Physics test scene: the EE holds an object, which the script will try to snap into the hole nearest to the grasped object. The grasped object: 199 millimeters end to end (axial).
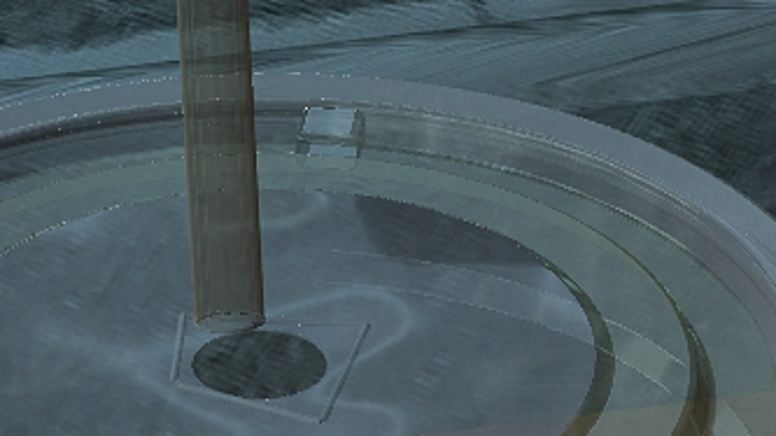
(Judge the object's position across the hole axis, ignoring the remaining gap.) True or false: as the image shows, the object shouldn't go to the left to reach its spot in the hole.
True
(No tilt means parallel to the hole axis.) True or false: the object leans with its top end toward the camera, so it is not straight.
False
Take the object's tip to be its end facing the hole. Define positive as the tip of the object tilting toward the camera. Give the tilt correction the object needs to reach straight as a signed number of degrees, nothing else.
-14
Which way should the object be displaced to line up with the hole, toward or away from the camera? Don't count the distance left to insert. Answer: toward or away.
toward
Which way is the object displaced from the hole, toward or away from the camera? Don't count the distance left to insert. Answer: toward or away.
away
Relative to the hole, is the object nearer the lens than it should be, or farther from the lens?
Farther
